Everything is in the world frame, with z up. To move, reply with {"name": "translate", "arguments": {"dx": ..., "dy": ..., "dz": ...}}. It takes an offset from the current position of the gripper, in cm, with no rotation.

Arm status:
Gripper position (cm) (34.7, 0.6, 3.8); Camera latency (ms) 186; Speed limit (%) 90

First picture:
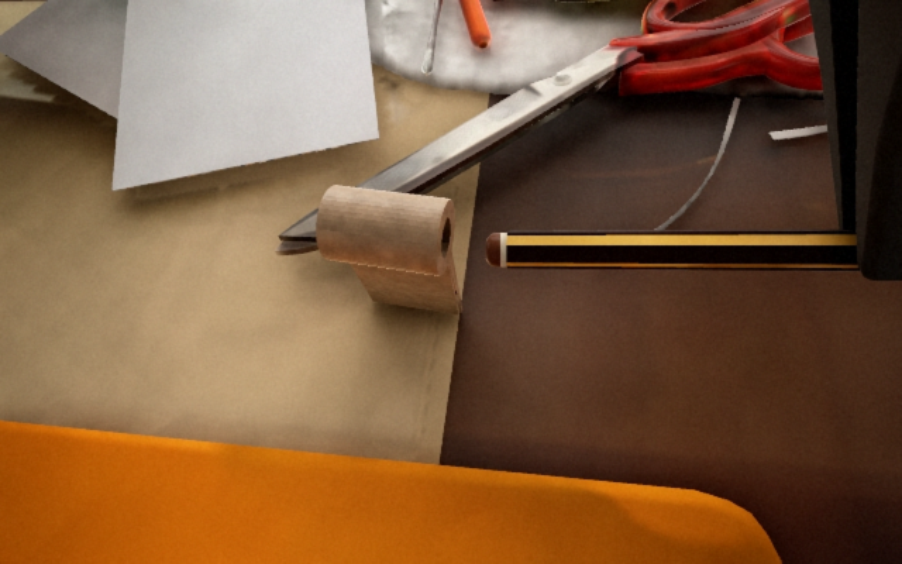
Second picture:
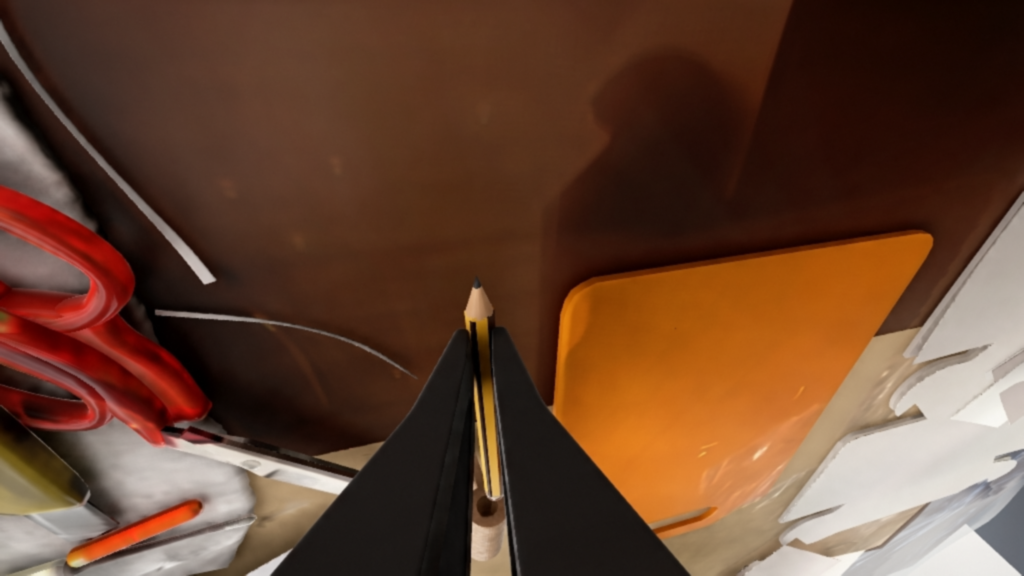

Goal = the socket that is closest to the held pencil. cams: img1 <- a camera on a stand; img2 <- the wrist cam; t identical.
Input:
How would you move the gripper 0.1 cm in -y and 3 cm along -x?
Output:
{"name": "translate", "arguments": {"dx": -3.0, "dy": -0.1, "dz": 0.0}}
